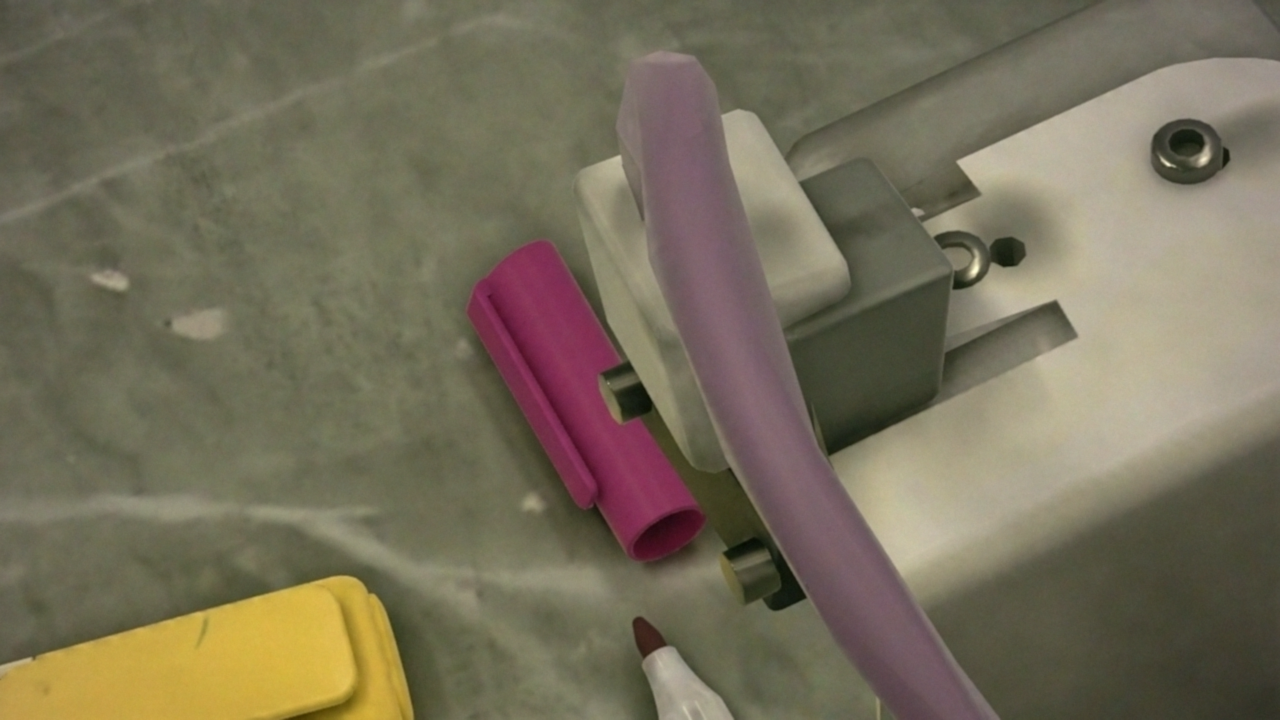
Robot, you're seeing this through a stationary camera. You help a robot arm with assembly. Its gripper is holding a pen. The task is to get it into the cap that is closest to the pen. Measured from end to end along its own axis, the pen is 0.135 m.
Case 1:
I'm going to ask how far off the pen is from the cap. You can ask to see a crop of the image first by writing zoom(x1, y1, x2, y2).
zoom(460, 420, 760, 720)
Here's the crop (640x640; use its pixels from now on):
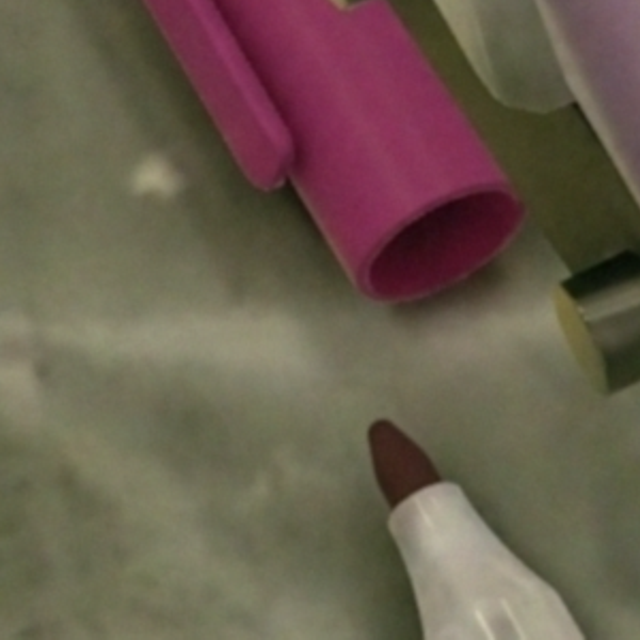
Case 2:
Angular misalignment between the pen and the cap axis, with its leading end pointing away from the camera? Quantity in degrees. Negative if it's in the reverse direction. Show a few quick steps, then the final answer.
If it were straight, the pen would be seen about 66° from end-on
It's seen about 67° from end-on
Its rear end leans 67 - 66 = 1° away from the camera, so its leading end points toward the camera
So: -1
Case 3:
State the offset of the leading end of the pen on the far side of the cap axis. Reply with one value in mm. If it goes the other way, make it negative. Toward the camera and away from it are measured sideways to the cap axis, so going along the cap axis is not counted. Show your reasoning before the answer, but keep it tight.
Leading end at [375, 422], cap at [443, 243]
Gap along the axis ≈ 8.1 mm
Pushed straight in, it lands at [308, 304]
Its miss has a component of 15.6 px toward the camera
Scale that way ≈ 7.6 px/mm
Offset = 15.6 / 7.6 = 2.1 mm
So: -2.1
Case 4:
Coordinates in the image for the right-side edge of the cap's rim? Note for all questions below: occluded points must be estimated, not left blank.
[517, 200]
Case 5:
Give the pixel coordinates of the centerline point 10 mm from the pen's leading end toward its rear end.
[460, 571]
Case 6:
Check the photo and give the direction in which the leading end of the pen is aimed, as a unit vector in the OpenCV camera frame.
[-0.46, -0.77, 0.44]
